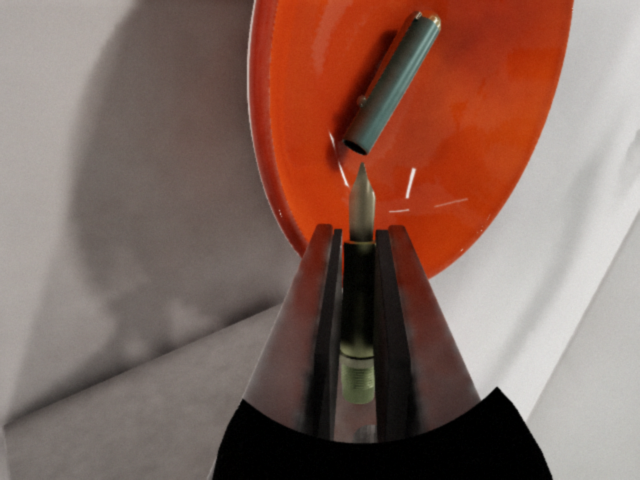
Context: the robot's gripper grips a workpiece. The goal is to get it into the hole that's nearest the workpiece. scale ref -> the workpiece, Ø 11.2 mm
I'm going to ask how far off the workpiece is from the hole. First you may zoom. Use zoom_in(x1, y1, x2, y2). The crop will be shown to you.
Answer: zoom_in(160, 120, 520, 480)
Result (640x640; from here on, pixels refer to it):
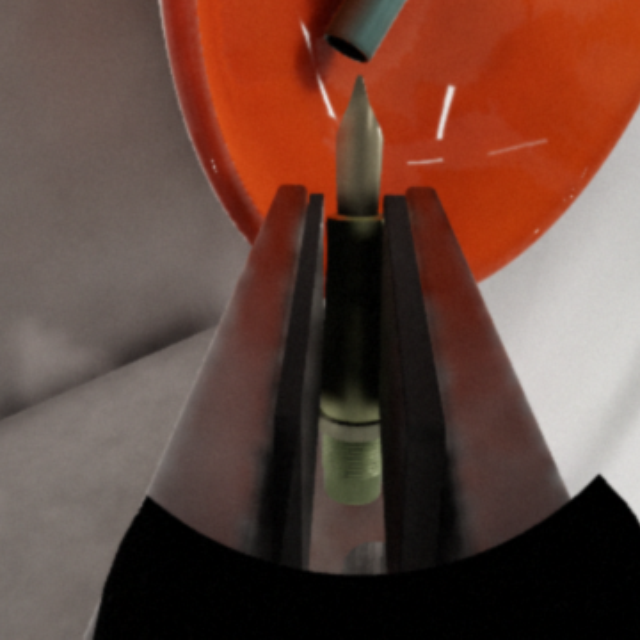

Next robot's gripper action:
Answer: Tilt the workpiece's rear end 3 deg right and 20 deg toward the camera, pivoting on its leading end. Move the workpiece 4.9 mm right and 2.9 mm away from the camera. Then guide it straight in.
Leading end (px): (352, 491)
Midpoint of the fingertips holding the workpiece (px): (353, 281)
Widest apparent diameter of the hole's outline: 74 px
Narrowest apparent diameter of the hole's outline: 63 px
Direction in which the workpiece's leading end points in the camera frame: [-0.01, 0.99, 0.14]
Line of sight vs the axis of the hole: 37 deg
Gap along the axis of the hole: 21.1 mm
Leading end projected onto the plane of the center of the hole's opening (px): (347, 584)
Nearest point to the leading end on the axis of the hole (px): (386, 479)
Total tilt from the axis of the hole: 20 deg
